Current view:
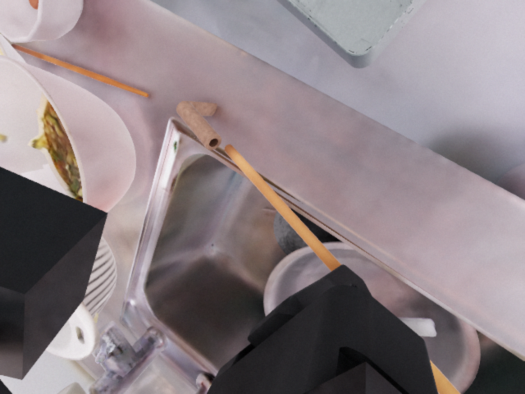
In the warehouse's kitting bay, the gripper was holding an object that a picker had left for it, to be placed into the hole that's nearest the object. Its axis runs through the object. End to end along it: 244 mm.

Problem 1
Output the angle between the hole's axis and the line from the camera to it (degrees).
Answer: 50°
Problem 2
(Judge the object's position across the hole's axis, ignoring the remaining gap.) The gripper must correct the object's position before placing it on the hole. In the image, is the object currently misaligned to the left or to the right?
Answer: To the right
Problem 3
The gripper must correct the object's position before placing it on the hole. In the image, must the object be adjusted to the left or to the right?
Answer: To the left
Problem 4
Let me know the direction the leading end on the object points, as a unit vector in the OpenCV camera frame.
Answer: [-0.61, -0.69, 0.38]
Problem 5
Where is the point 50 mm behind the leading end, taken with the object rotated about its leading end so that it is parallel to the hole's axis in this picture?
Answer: (268, 193)
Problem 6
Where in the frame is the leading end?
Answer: (227, 147)
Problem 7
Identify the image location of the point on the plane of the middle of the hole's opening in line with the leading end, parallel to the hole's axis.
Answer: (220, 139)
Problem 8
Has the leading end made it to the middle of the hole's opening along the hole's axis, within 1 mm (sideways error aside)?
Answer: No
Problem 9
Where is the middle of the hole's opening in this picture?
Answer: (213, 142)
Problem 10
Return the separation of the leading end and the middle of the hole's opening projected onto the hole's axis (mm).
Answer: 10.2 mm
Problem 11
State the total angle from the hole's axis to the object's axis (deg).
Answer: 1°
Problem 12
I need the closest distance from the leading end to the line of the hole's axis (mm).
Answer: 5.7 mm
